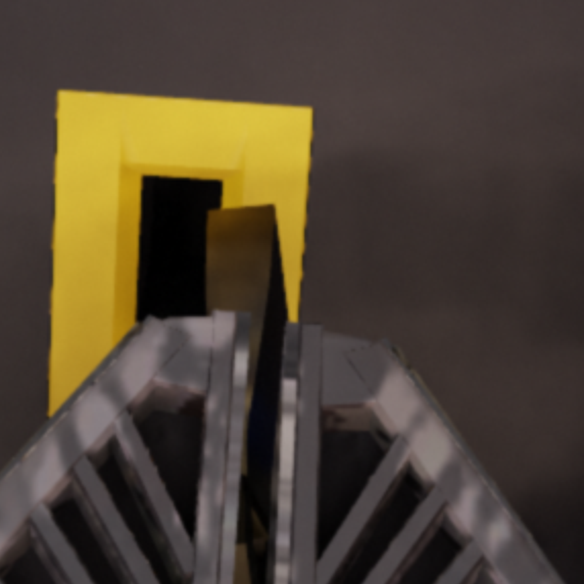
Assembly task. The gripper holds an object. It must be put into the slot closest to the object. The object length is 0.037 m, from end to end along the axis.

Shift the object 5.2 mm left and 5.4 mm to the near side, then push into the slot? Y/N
No. That move goes the wrong way. Roll the object 10° clockwise, as seen from its back end. Shift the object 5.2 mm left and 5.4 mm to the far side. Then slide it straight in.

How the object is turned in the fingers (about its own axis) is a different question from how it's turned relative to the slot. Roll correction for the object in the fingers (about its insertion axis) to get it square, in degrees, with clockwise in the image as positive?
10°

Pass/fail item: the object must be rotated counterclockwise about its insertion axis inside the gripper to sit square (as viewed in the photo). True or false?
False
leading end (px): x=251, y=286
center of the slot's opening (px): x=176, y=267
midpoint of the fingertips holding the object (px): x=259, y=413
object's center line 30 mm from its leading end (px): x=242, y=527
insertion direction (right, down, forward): [0.05, -0.35, 0.94]
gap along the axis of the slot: 12.7 mm
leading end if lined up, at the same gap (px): x=163, y=349
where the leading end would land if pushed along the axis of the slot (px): x=258, y=208
